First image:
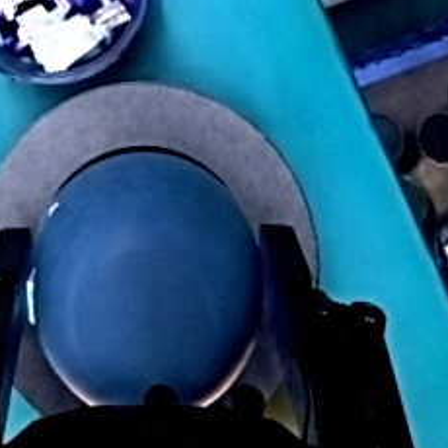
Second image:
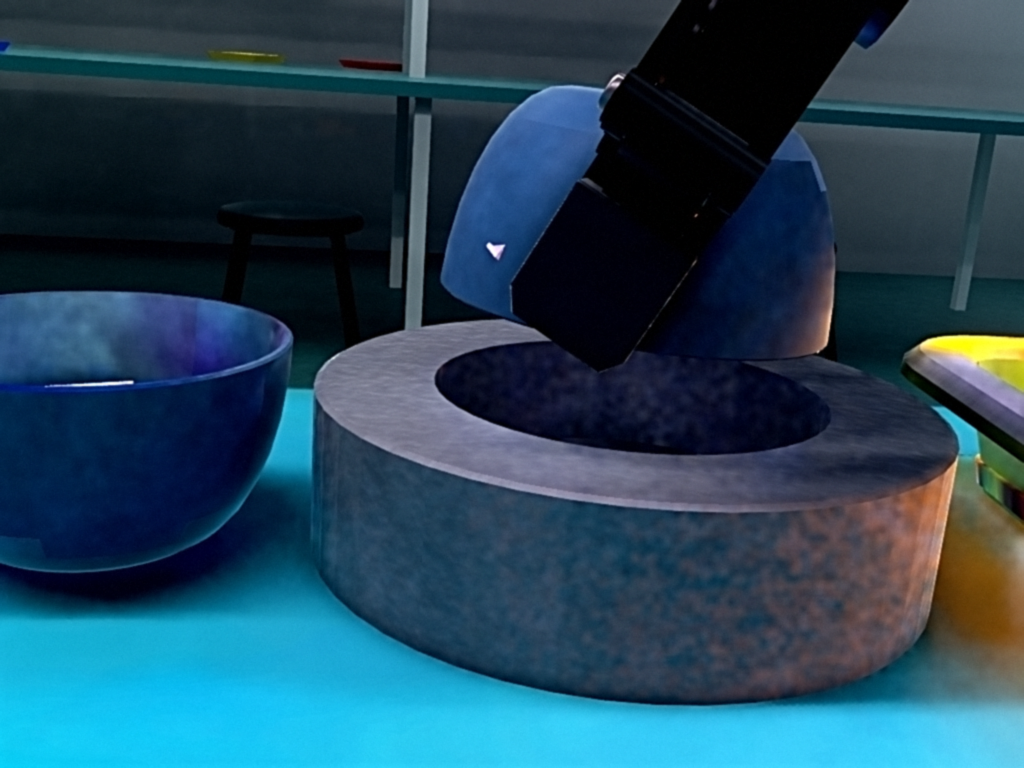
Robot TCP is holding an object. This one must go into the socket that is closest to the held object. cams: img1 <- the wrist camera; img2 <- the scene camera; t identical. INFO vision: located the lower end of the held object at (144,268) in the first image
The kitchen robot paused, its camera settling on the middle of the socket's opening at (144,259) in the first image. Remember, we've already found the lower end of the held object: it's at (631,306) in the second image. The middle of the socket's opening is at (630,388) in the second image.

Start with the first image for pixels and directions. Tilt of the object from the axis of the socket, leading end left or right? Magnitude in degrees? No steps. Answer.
Left, 1 deg

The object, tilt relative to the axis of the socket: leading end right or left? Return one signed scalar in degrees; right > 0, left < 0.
-1

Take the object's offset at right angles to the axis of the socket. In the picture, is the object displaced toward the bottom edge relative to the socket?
No

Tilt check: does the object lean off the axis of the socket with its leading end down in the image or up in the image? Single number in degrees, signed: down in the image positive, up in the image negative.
-4

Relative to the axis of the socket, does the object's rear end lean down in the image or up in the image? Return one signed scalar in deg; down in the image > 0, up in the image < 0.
4
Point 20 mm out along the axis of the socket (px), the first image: (144,280)
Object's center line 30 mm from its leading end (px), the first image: (148,318)
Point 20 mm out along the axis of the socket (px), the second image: (642,267)
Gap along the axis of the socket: 14 mm
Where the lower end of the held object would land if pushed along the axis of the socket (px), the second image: (623,387)
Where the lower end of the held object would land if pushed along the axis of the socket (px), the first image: (144,255)

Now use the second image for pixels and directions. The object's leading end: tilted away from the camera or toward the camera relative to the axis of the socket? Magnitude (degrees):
Toward, 1 deg

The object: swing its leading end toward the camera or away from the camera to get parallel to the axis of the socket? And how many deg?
Away, 1 deg
